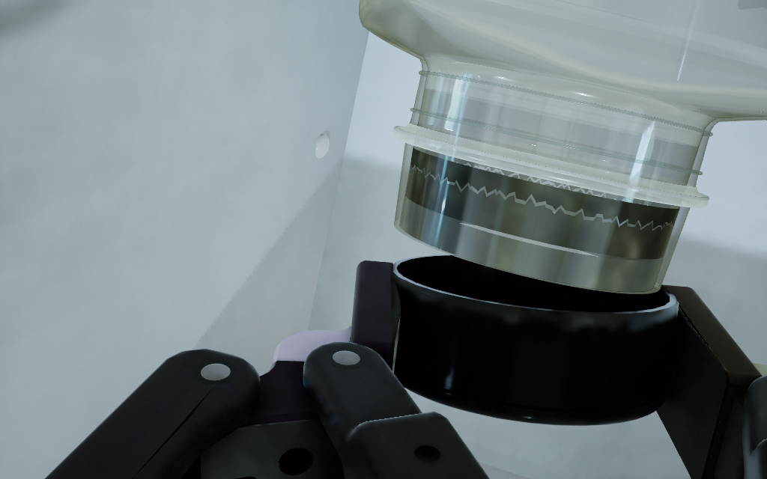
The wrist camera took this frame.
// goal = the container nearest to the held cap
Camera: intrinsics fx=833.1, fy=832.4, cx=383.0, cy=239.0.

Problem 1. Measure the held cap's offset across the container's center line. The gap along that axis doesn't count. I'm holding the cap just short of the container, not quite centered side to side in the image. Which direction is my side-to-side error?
Rightward.
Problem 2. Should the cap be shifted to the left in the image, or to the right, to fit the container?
It should be shifted to the left.
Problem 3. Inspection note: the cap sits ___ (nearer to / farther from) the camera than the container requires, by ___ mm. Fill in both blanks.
Farther from, 8.9 mm
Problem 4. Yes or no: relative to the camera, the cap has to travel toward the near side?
Yes
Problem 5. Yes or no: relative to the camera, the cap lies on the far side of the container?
Yes
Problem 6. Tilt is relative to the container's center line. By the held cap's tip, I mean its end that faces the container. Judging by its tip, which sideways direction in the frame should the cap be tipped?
Right
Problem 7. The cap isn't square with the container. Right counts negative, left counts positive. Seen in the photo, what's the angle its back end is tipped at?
-7°
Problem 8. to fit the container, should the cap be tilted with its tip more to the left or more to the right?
right
